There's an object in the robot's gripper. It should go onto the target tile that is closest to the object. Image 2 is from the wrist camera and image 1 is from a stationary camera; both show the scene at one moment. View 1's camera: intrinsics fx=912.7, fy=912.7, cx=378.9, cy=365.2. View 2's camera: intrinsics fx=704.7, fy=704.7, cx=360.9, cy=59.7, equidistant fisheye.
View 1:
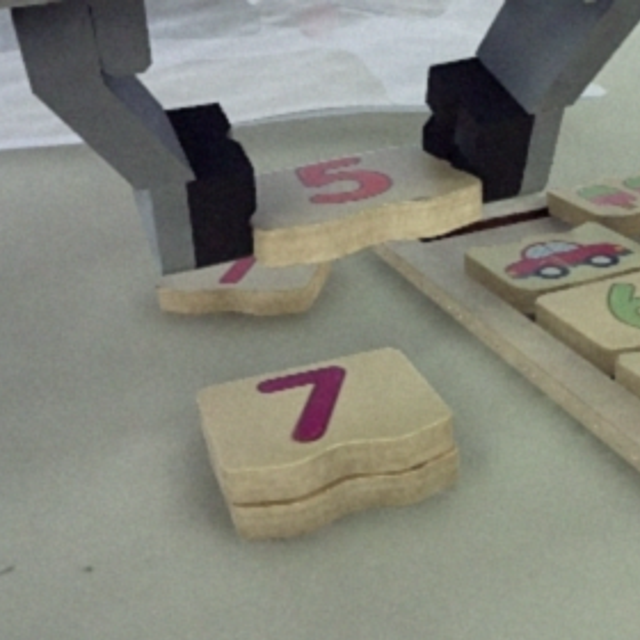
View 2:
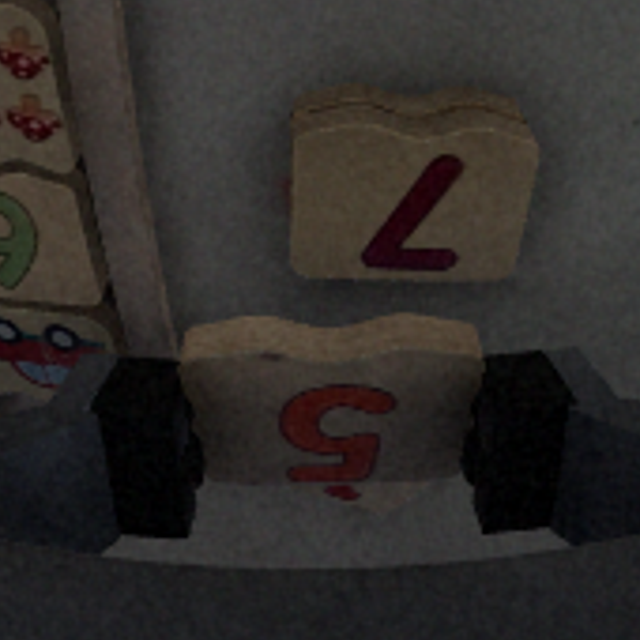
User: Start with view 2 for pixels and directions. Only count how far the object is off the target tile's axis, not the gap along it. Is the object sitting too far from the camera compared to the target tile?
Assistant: Yes

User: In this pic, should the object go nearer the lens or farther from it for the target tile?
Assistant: Nearer

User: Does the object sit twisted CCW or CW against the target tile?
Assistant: It sits twisted 2.8° CCW.

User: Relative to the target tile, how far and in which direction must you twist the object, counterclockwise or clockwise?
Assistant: Twist it 2.8° clockwise.

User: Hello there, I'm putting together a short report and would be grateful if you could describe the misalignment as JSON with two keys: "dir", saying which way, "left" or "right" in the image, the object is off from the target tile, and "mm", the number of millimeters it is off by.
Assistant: {"dir": "left", "mm": 12.5}
